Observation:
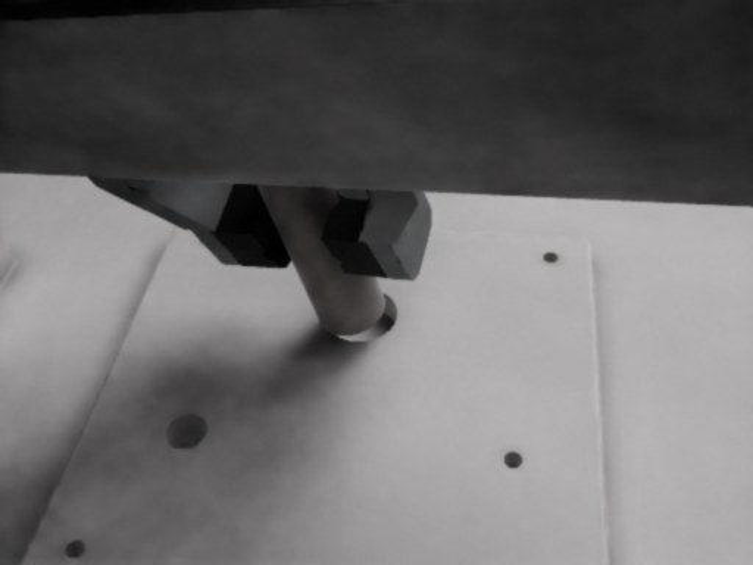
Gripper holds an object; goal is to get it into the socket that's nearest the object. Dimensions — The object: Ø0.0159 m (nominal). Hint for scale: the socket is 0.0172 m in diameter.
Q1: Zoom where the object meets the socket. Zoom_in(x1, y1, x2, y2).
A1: zoom_in(200, 110, 530, 440)
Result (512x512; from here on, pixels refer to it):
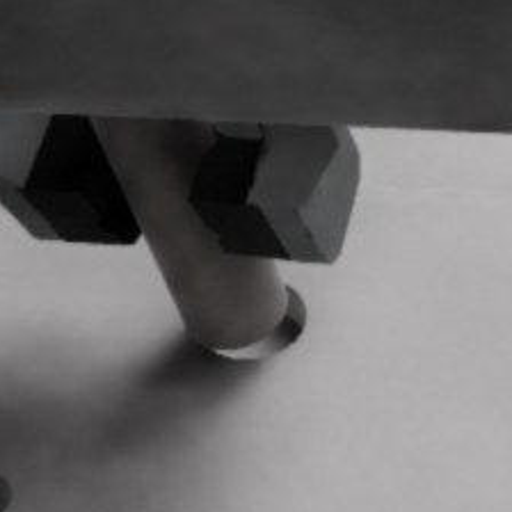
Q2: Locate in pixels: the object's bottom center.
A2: (236,310)
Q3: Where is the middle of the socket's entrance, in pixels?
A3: (249,316)
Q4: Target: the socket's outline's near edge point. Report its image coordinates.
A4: (254,358)
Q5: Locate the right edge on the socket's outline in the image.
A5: (305,310)
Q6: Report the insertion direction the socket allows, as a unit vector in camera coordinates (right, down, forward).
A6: [0.05, 0.71, 0.70]
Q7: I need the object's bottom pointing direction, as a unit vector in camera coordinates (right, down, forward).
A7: [0.24, 0.66, 0.71]
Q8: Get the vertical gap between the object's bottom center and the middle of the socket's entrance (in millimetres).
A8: 5.6
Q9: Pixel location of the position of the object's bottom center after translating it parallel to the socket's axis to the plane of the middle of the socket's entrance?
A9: (239,335)
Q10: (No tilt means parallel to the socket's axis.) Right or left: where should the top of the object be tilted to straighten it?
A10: right
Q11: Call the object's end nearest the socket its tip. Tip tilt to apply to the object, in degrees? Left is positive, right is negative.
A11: +11.3°
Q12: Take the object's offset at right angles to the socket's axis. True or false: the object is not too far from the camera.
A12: True
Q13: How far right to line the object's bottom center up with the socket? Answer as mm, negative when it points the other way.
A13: 1.9
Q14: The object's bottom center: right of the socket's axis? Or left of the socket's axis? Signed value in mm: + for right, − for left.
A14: -1.9
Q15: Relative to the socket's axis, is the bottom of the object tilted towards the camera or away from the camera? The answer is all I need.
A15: away
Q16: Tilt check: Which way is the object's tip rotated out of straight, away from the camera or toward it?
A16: The tip is rotated 1.9° away from the camera.
